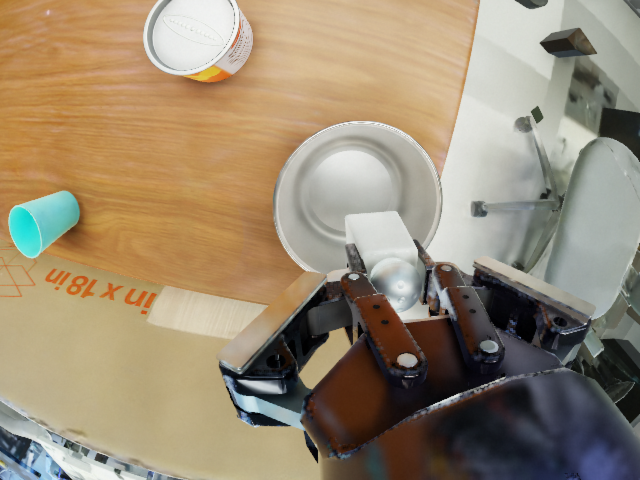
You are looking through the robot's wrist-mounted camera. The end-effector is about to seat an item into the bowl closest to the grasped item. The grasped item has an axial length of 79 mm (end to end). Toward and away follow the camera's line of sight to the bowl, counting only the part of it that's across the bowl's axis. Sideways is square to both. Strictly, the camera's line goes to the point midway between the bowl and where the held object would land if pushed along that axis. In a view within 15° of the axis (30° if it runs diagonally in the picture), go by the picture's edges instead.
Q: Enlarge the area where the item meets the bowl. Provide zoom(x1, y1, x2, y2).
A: zoom(190, 110, 530, 450)
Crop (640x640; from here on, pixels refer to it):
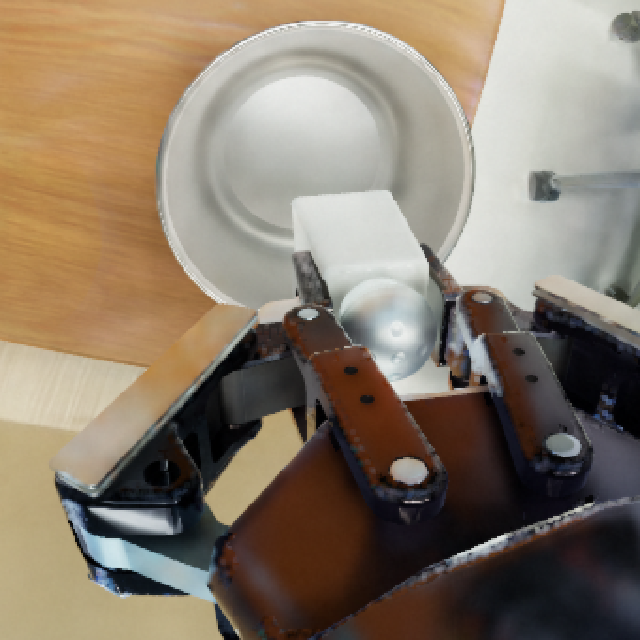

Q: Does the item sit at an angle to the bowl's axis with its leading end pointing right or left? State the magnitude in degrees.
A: 1 degree right

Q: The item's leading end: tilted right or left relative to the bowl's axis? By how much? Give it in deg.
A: 1 degree right

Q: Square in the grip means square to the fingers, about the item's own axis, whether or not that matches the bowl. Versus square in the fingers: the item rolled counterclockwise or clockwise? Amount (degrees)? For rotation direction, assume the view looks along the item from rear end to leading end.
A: 1 degree counterclockwise

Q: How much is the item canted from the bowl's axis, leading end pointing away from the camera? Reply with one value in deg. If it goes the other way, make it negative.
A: 2

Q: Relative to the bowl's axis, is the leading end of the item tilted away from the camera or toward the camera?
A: Away

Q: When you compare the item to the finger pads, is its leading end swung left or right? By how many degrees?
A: 0 degrees

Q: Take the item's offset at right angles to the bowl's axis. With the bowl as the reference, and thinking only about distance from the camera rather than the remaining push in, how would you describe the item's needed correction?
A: Closer to the camera
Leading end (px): (342, 240)
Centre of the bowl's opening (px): (322, 188)
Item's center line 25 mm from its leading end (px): (356, 267)
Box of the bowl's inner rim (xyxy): [162, 27, 470, 326]
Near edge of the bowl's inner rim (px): (242, 47)
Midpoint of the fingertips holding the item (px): (360, 276)
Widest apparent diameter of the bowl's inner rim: 311 px
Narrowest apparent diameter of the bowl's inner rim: 294 px
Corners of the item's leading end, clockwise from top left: (290, 196), (390, 188), (390, 280), (296, 289)
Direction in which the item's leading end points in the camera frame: [-0.01, -0.36, 0.93]
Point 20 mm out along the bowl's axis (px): (333, 206)
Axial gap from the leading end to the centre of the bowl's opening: 6.7 mm
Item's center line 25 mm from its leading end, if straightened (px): (358, 269)
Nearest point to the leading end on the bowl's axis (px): (326, 194)
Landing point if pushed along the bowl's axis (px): (339, 233)
